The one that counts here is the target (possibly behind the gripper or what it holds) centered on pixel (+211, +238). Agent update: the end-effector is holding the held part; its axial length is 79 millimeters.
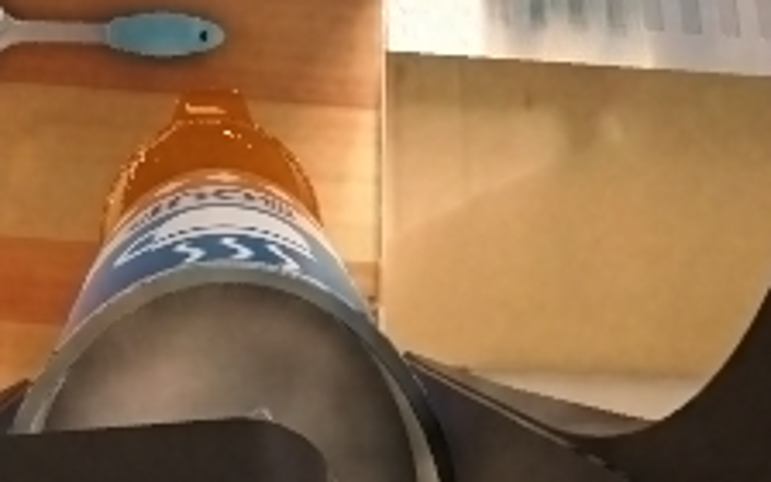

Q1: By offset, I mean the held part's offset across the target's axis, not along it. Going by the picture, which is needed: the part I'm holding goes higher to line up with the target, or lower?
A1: lower
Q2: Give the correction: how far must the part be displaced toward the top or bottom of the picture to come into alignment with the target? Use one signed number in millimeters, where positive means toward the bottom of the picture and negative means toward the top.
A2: +10.6 mm
